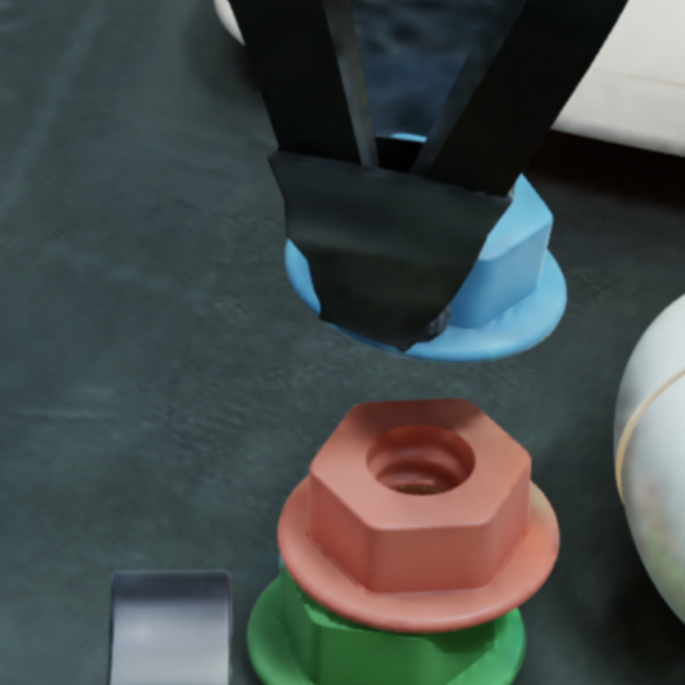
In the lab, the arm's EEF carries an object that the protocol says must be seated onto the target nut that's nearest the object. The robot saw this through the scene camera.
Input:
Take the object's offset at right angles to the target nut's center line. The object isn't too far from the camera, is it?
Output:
Yes, it is.

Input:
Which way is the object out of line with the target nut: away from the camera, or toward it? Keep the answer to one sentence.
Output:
It is out of line away from the camera.

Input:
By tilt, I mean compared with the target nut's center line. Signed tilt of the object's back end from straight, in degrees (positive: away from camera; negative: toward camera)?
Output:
+3°

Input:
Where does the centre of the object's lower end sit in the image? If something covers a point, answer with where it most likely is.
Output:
(424, 282)

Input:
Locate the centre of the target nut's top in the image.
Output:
(420, 459)

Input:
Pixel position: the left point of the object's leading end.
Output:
(283, 260)

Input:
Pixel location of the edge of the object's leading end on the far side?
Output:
(425, 203)

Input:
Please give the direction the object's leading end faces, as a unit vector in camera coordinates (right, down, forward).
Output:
[-0.18, 0.82, 0.55]

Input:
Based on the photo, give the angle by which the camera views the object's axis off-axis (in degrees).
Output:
56

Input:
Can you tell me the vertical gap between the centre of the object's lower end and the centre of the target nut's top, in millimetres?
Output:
16.6

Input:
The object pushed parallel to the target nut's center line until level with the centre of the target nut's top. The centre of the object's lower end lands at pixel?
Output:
(421, 389)
